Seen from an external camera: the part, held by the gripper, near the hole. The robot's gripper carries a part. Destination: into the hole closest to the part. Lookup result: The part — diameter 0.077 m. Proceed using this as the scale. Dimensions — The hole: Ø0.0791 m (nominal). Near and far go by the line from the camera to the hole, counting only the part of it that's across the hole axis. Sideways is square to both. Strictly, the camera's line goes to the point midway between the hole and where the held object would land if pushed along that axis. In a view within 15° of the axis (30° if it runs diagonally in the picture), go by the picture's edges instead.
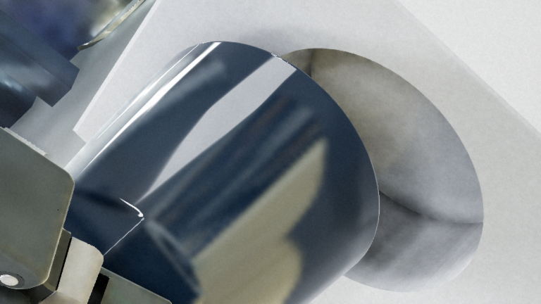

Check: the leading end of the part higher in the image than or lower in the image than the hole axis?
Higher

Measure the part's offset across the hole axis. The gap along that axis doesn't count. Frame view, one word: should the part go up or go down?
down
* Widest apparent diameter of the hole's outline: 284 px
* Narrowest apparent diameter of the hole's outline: 194 px

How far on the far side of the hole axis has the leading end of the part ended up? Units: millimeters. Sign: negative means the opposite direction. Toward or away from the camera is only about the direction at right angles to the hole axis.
12.3

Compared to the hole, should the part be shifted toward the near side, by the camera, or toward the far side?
Toward the near side, 12.3 mm.
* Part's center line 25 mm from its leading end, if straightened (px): x=212, y=208
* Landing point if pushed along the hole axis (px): x=286, y=140
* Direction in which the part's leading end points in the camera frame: [0.55, -0.50, 0.67]
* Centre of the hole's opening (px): x=358, y=173
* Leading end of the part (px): x=263, y=161
